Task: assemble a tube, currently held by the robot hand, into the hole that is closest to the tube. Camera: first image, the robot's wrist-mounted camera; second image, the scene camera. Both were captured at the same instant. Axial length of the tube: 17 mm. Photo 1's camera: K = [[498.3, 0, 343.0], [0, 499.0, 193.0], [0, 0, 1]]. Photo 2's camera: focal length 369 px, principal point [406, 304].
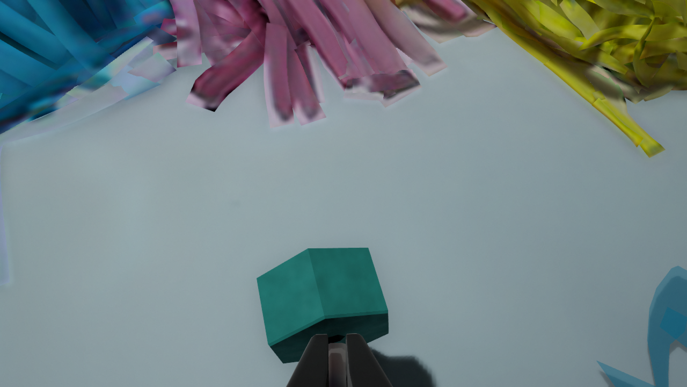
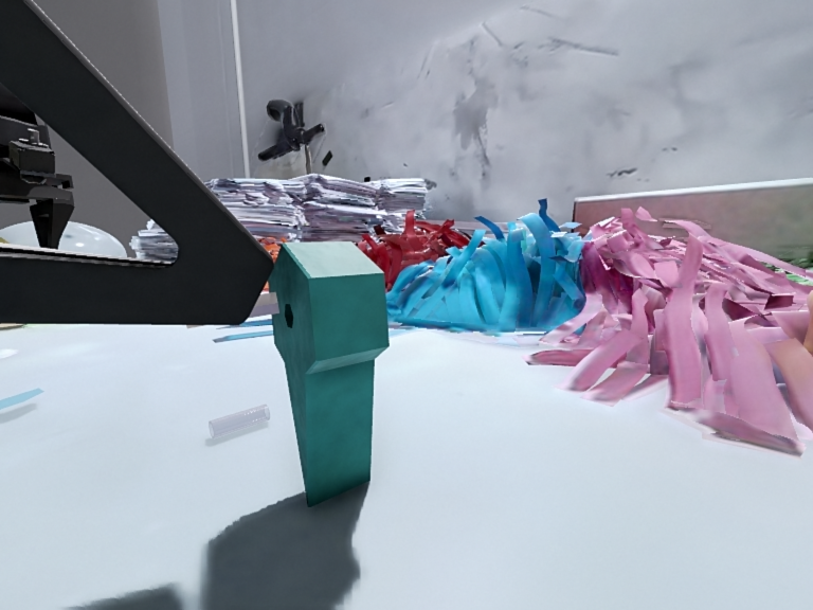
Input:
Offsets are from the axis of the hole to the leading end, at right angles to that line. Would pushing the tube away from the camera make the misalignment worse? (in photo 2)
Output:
No
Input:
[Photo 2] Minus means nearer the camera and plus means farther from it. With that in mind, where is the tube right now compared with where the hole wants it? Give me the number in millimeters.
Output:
-1 mm
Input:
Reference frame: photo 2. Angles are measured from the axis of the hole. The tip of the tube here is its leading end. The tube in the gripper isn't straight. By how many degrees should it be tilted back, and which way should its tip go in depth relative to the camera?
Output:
14°, tip away from the camera
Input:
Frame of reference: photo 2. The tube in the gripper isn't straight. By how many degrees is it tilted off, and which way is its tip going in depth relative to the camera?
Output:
14°, tip toward the camera
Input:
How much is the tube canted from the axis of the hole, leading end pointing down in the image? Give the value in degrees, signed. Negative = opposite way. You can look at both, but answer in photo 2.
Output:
-3
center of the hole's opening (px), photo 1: [332, 339]
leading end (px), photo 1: [337, 344]
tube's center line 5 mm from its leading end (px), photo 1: [337, 368]
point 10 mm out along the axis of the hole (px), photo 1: [343, 383]
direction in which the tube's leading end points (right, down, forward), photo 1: [-0.01, -0.88, 0.47]
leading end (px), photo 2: [277, 302]
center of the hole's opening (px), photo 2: [288, 315]
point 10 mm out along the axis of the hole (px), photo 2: [238, 322]
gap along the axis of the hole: 2 mm
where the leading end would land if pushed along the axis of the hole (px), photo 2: [288, 301]
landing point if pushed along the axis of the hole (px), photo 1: [334, 334]
